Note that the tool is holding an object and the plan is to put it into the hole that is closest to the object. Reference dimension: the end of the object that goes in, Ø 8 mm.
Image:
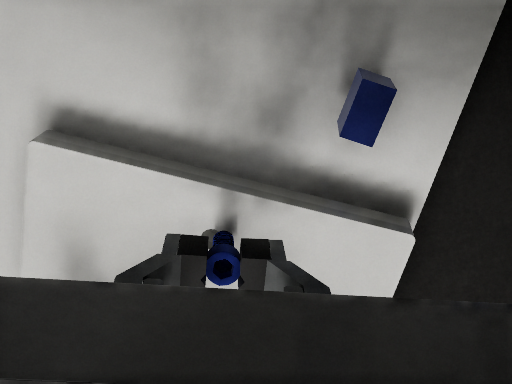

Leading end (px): x=223, y=239
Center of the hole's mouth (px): x=212, y=239
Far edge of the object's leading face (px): x=220, y=249
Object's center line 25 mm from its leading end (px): x=223, y=265
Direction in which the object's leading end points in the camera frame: [-0.05, -0.26, 0.96]
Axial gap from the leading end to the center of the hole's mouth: 2.5 mm
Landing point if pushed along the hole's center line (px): x=224, y=236
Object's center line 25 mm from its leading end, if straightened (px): x=213, y=275
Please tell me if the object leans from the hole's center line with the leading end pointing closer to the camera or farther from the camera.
Farther
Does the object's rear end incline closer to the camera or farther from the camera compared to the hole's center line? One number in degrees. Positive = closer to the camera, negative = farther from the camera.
+11
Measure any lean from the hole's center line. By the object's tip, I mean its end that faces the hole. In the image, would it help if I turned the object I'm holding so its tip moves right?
Yes
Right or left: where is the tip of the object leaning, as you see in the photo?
left
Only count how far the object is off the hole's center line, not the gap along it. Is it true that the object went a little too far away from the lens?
No
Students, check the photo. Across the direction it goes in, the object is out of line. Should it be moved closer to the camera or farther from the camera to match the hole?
Farther
